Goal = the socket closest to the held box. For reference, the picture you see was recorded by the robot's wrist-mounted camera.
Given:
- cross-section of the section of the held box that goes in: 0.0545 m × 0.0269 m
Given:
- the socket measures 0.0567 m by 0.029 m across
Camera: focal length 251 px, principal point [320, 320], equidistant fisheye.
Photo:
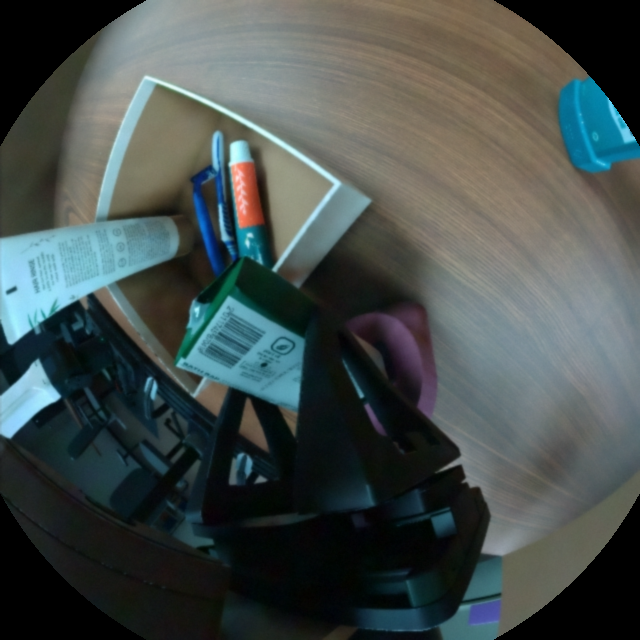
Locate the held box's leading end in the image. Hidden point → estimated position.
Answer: [346, 387]

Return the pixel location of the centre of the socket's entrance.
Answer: [348, 386]

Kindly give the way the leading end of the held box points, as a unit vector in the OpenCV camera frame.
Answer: [0.71, 0.48, 0.51]

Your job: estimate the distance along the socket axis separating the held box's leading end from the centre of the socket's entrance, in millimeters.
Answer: 5 mm

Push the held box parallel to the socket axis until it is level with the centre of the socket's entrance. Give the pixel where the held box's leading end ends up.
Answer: [351, 389]

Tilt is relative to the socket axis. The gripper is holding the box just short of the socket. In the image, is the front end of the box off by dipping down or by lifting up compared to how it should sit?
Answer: down

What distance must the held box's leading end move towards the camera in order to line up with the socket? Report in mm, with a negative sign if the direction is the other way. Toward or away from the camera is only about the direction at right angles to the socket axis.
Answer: -4

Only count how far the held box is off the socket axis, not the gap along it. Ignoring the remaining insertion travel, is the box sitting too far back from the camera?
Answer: No.

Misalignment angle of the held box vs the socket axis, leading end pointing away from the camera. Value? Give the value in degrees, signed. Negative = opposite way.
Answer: 2

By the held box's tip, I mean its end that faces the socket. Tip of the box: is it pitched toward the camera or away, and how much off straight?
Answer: Away, 2°

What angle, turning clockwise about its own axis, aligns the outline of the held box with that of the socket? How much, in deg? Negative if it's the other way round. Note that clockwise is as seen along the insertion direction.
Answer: 0
